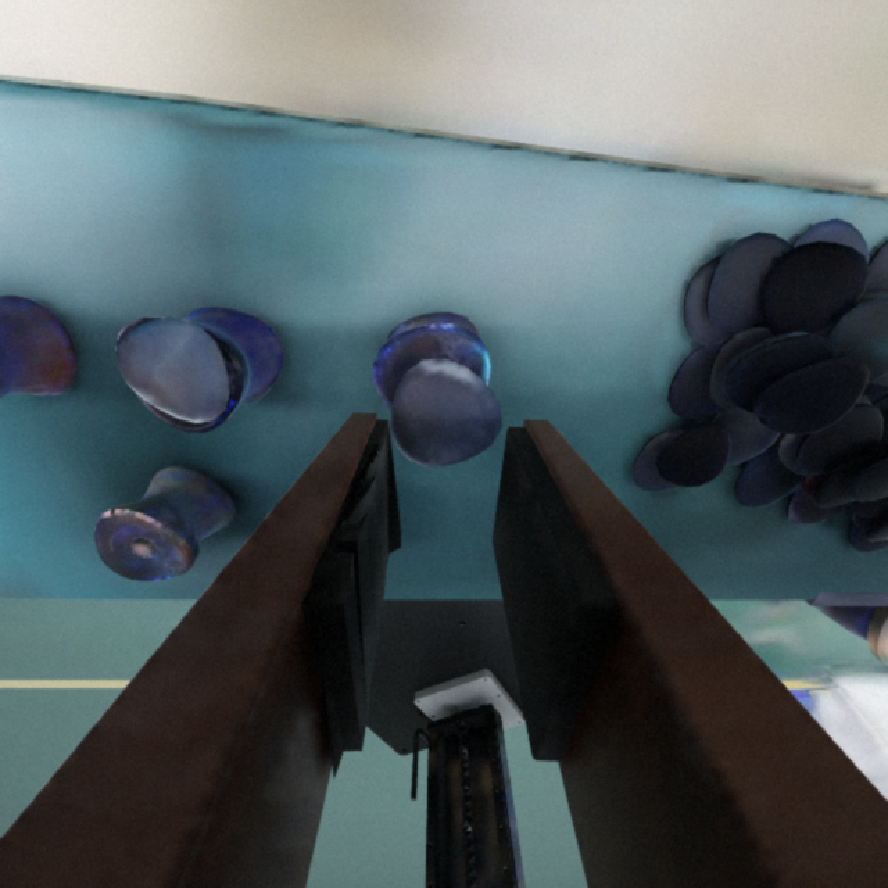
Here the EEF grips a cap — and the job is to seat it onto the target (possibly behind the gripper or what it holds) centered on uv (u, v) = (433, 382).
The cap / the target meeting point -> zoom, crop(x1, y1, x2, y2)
crop(290, 250, 560, 520)
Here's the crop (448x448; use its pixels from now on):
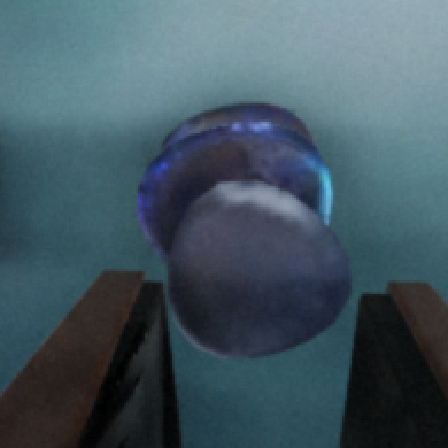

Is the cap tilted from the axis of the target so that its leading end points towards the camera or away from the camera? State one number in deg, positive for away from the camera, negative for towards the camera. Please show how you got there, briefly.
If it were straight, the cap would be seen about 21° from end-on
It's seen about 17° from end-on
Its rear end leans 21 - 17 = 4° towards the camera, so its leading end points away from the camera
Final answer: 4

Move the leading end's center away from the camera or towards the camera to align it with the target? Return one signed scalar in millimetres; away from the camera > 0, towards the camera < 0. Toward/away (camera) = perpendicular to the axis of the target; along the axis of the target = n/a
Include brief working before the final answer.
Leading end at (255,274), target at (237,220)
Gap along the axis ≈ 8.2 mm
Pushed straight on, it lands at (253,250)
Its miss has a component of 30.0 px away from the camera
Scale that way ≈ 8.0 px/mm
Offset = 30.0 / 8.0 = 3.8 mm
Final answer: -3.8
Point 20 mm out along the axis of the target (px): (235,283)
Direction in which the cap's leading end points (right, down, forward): [-0.02, -0.37, 0.93]
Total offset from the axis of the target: 4.2 mm
